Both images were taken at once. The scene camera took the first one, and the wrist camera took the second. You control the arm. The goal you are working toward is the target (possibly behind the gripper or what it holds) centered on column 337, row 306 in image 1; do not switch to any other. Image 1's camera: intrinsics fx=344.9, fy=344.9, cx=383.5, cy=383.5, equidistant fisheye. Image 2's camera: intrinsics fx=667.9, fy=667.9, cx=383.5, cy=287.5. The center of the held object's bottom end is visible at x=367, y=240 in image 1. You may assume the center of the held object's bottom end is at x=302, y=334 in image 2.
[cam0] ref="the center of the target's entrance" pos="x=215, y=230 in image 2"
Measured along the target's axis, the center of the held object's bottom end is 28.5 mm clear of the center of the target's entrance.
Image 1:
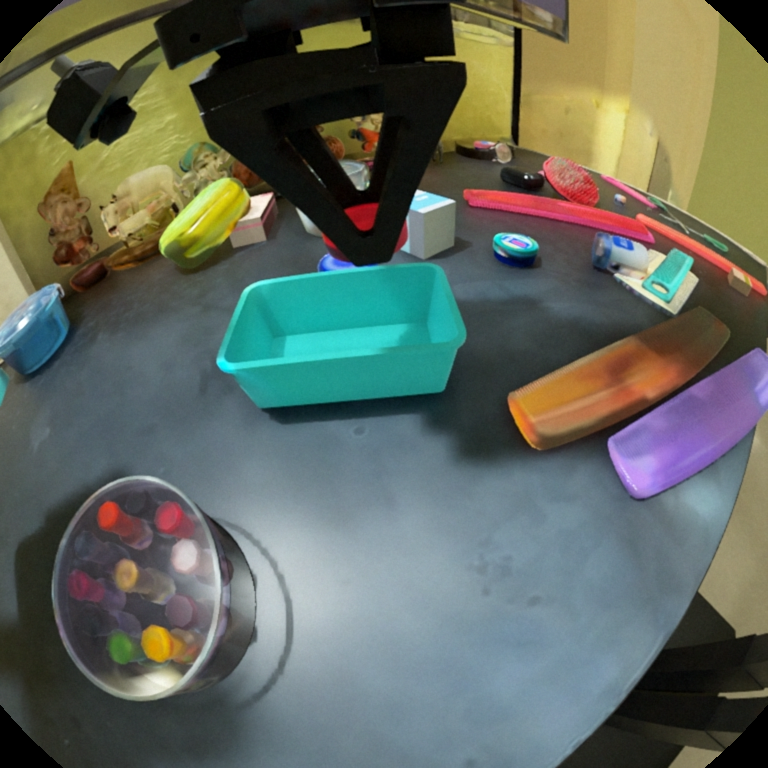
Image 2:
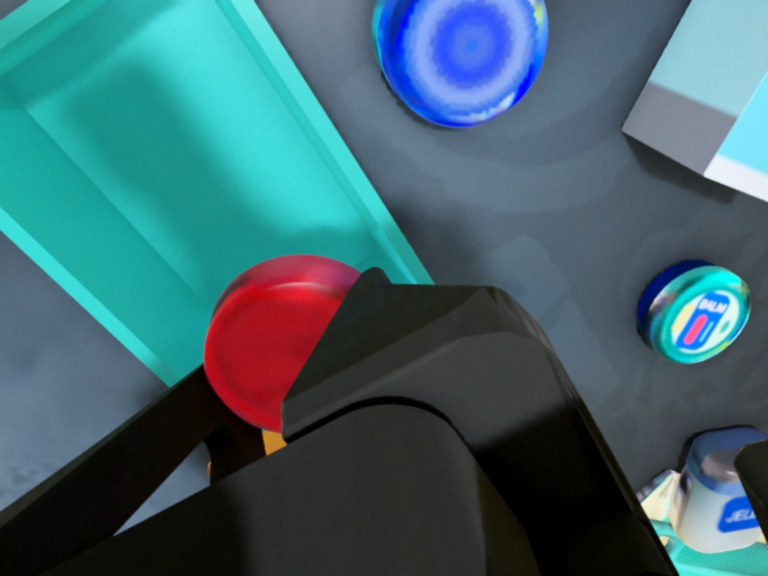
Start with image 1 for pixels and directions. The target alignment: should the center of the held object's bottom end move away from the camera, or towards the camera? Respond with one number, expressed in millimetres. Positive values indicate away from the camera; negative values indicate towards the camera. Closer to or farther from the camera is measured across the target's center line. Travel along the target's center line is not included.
-6.1
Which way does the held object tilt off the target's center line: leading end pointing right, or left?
Right
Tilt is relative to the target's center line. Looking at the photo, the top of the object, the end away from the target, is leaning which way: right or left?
left
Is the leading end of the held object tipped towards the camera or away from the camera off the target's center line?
Away
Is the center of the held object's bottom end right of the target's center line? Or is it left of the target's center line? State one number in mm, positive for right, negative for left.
17.3
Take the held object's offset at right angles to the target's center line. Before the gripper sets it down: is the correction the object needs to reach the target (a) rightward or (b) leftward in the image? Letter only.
b
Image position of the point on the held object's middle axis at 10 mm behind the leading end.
x=363, y=220
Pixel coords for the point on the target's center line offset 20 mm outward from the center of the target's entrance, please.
x=330, y=269
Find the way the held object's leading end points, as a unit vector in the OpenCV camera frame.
[0.14, 0.56, 0.81]
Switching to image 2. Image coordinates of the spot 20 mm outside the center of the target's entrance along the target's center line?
x=217, y=274
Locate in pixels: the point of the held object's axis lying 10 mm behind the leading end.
x=302, y=364
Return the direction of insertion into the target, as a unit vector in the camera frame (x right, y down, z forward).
[-0.23, -0.49, 0.84]
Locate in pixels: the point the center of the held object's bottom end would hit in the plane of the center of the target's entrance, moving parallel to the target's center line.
x=287, y=266
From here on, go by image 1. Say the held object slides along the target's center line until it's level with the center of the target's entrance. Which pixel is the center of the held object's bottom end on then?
x=373, y=294
